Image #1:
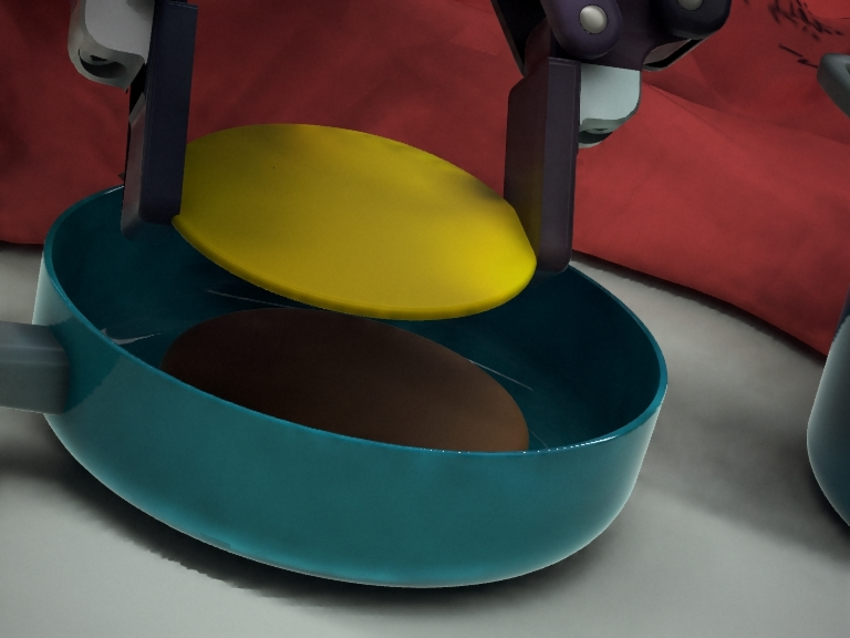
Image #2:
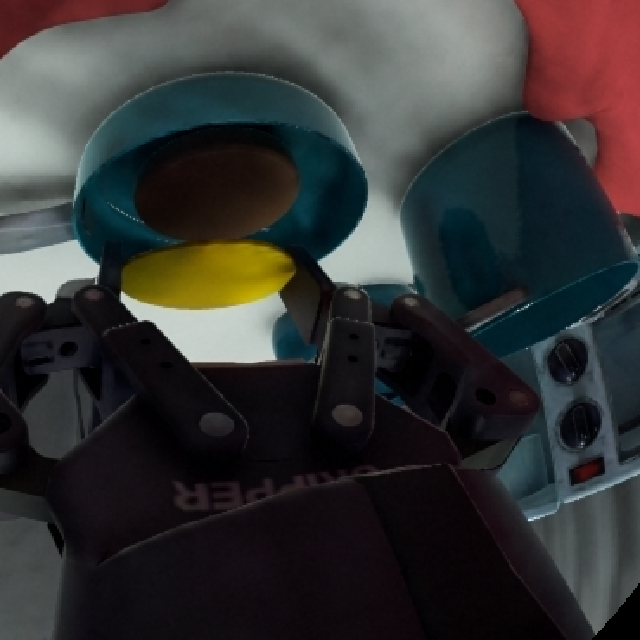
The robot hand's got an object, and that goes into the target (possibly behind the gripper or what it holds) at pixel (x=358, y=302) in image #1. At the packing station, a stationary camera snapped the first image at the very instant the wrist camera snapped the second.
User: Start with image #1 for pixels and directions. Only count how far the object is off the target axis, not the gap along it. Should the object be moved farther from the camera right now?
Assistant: Yes
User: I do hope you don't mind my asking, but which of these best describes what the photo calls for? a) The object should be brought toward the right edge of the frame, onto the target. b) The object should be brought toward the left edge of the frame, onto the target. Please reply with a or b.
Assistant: a
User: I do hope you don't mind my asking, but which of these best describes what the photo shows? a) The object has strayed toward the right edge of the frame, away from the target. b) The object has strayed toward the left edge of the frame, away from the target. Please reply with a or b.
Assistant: b
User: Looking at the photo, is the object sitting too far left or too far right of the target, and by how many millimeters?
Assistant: Too far left, 5.0 mm
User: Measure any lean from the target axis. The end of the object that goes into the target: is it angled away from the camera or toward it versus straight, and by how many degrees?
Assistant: Away from the camera, 5°
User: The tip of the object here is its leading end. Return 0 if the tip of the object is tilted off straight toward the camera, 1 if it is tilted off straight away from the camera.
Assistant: 1
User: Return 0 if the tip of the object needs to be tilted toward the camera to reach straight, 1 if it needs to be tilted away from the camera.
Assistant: 0
